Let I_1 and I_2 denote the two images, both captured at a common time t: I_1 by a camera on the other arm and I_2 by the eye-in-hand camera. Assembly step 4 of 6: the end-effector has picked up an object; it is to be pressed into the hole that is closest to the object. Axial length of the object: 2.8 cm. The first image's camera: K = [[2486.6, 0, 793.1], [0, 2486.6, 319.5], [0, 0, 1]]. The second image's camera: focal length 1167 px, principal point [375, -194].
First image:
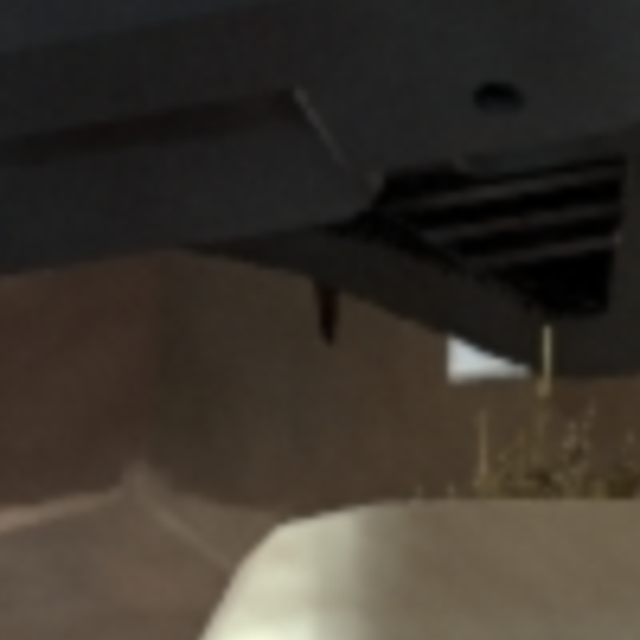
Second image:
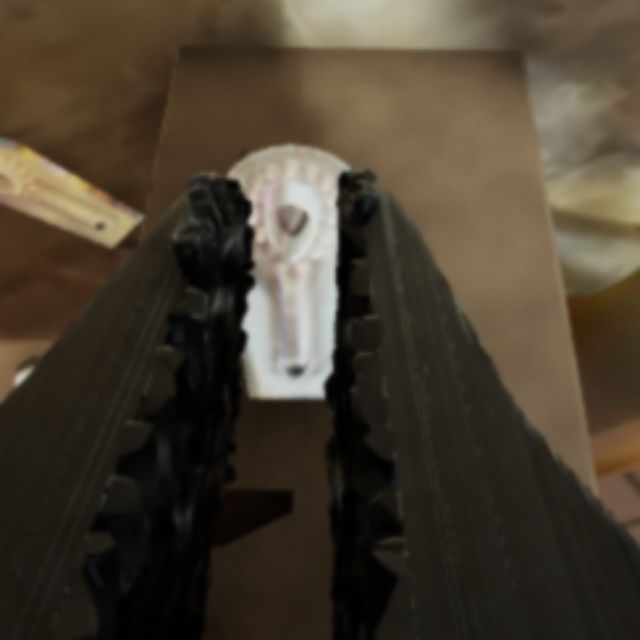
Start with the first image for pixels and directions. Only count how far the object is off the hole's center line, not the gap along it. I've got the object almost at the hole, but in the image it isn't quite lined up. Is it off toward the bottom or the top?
bottom

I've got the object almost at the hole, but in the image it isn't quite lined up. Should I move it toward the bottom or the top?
top

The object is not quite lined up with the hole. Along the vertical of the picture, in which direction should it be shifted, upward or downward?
Upward

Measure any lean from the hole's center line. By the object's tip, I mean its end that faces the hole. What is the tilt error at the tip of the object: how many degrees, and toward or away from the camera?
5° toward the camera
